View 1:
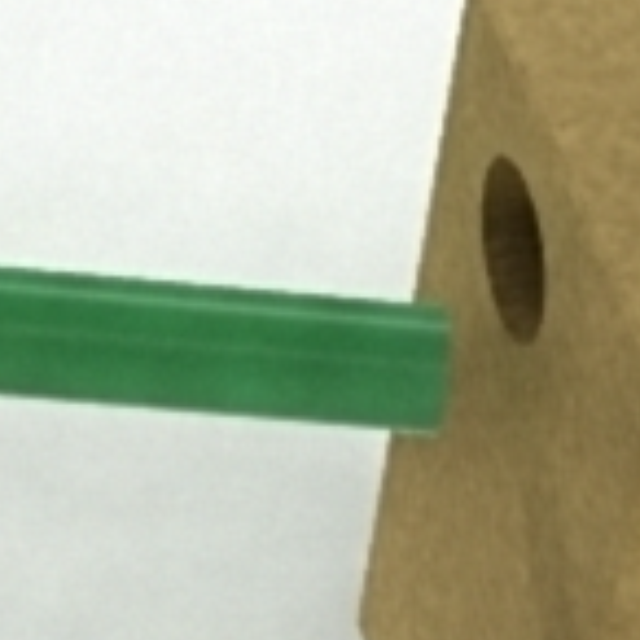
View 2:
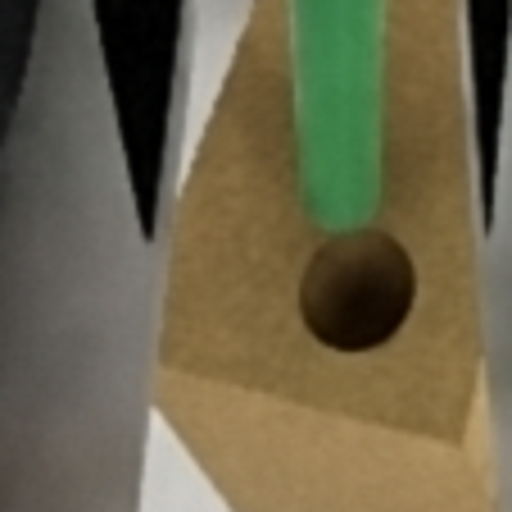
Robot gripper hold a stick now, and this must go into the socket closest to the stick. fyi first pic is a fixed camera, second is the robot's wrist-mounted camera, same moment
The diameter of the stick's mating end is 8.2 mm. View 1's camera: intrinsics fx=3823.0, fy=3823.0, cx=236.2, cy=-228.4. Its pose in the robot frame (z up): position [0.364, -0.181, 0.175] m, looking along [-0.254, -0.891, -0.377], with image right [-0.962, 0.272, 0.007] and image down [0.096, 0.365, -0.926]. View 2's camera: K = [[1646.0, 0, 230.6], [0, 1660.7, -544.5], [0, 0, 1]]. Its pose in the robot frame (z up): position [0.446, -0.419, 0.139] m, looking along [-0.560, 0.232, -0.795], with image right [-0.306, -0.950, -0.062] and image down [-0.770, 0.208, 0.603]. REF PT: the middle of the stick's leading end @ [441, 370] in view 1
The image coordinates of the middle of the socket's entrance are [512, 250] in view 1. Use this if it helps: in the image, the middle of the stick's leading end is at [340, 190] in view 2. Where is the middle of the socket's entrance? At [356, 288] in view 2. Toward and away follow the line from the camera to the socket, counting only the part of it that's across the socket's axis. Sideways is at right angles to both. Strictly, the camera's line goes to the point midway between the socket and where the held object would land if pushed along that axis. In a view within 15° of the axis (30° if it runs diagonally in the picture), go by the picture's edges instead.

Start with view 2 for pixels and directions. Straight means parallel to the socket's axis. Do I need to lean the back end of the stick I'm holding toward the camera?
No.

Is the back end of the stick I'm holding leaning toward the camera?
Yes.

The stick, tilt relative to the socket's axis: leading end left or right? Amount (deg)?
Left, 11.1 degrees

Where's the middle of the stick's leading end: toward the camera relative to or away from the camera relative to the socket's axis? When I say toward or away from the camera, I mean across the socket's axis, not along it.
Away

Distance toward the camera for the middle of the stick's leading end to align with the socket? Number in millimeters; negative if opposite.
7
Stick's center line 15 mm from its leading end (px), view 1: [201, 350]
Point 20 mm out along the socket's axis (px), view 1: [201, 293]
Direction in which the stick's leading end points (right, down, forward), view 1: [1.00, 0.09, 0.05]
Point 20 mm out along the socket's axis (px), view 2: [299, 180]
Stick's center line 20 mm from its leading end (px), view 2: [339, 93]
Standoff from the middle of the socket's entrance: 5 mm
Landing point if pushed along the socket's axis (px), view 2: [352, 214]
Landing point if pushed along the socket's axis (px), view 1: [511, 359]
